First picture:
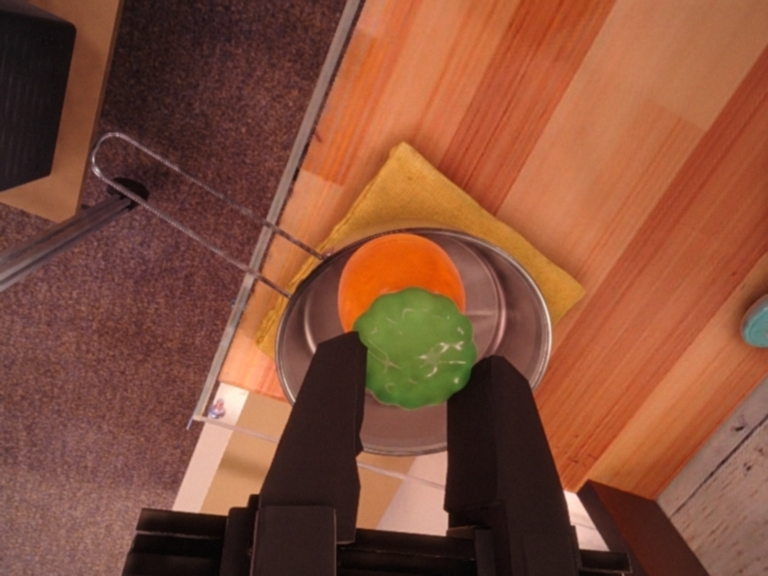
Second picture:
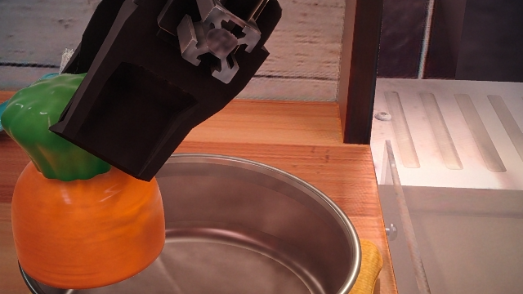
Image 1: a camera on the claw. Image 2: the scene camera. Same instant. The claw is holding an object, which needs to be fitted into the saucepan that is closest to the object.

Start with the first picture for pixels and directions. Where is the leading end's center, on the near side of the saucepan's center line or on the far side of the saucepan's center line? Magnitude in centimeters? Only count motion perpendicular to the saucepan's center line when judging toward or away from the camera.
3.1 cm to the near side
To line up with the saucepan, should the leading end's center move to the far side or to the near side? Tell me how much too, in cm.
3.1 cm to the far side
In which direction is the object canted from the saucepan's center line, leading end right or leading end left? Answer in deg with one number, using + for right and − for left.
1
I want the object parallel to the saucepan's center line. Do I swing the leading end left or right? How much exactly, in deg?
1° left
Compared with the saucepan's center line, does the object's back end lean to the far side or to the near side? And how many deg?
3° to the near side
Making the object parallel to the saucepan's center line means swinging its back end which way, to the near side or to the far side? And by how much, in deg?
3° to the far side
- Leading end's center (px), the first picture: (399, 291)
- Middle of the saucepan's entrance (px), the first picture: (415, 357)
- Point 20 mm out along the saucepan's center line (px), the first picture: (423, 392)
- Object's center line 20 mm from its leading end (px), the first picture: (405, 319)
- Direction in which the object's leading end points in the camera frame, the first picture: [-0.05, -0.37, 0.93]
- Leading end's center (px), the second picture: (92, 245)
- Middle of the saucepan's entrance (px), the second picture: (193, 234)
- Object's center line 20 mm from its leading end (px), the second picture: (84, 179)
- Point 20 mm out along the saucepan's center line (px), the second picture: (193, 173)
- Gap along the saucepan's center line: 0.8 cm
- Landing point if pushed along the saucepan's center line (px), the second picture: (94, 270)
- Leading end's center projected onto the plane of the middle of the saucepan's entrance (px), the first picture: (396, 280)
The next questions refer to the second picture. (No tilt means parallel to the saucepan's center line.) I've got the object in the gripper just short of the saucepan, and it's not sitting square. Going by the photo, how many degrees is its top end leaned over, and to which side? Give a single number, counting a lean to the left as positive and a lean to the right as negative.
2°
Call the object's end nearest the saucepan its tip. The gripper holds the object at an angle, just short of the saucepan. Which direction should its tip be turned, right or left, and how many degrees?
Left, 2 degrees
